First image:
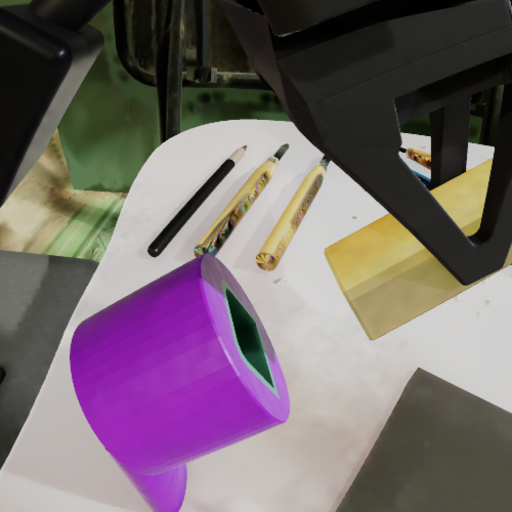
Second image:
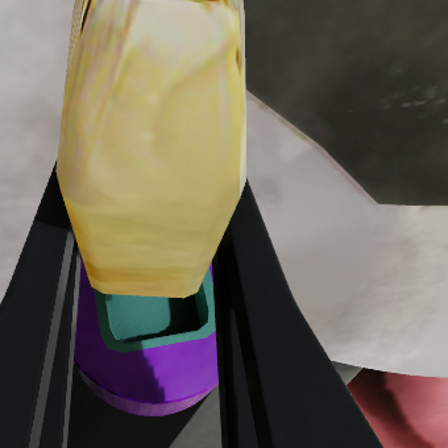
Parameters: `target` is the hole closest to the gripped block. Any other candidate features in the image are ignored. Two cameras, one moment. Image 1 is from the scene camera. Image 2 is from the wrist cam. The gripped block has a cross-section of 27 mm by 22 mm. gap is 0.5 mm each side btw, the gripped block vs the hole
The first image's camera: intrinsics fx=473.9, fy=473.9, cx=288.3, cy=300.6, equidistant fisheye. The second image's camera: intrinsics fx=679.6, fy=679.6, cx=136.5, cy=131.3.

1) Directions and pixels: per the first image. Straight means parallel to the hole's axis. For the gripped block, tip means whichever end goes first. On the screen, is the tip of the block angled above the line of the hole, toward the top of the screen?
No

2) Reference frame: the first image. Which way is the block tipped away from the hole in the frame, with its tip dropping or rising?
dropping

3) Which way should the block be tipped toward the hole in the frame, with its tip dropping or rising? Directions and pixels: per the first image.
rising

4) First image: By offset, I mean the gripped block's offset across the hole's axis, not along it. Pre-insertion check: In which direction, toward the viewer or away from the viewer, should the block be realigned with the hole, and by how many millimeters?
Toward the viewer, 4.6 mm

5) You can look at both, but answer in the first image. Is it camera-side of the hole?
No.

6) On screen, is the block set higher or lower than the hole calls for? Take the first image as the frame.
lower

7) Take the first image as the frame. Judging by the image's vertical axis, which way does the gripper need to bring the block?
Up

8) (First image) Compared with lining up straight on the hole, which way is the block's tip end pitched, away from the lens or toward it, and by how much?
Away from the lens, 2°
